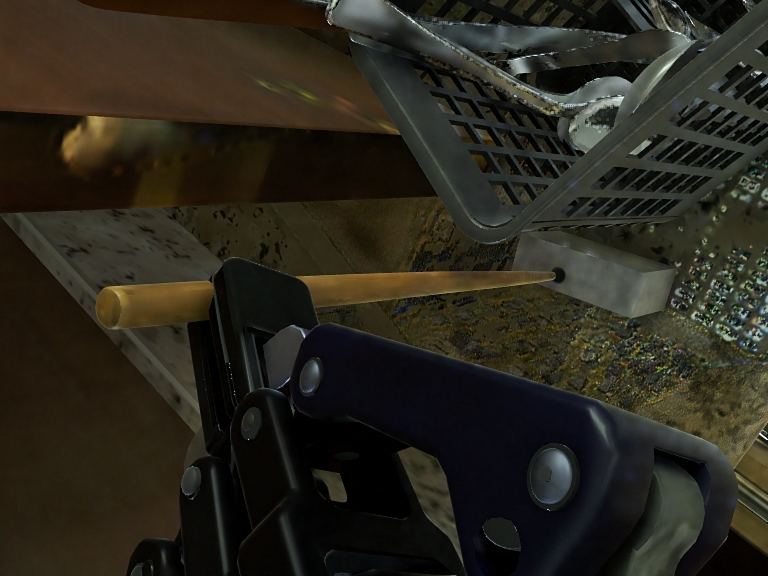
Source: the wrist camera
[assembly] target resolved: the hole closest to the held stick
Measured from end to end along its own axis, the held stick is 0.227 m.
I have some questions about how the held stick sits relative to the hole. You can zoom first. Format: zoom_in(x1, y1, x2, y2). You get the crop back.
zoom_in(480, 220, 580, 320)
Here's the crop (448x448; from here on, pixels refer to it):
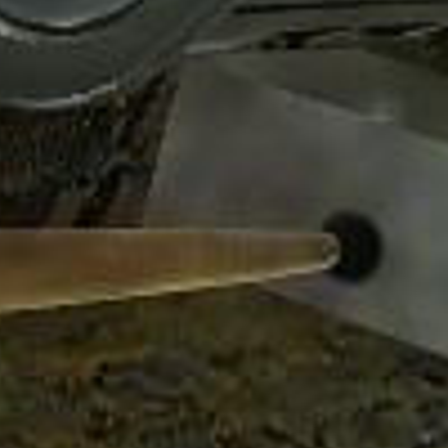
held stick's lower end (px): (324, 249)
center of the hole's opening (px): (350, 248)
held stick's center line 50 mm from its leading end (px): (109, 266)
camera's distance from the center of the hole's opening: 34.3 cm
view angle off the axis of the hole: 26 degrees
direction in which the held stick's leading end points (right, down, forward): [0.53, -0.04, 0.84]
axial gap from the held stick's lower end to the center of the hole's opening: 1.2 mm
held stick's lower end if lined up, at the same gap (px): (344, 249)
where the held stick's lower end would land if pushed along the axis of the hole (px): (330, 249)
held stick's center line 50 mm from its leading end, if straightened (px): (52, 282)
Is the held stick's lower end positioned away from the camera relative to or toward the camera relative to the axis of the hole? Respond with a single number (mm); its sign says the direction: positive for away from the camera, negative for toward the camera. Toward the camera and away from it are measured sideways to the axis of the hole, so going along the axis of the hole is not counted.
2.1
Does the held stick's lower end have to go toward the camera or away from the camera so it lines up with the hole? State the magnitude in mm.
toward, 2.1 mm
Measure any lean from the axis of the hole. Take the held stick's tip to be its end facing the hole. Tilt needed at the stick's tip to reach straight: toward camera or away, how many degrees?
Toward, 6°
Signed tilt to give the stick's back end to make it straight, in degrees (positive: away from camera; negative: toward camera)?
+6°
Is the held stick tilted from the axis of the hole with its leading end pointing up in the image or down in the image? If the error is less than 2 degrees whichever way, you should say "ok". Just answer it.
ok
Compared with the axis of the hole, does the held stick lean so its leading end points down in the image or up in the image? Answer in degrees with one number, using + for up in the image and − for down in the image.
-1
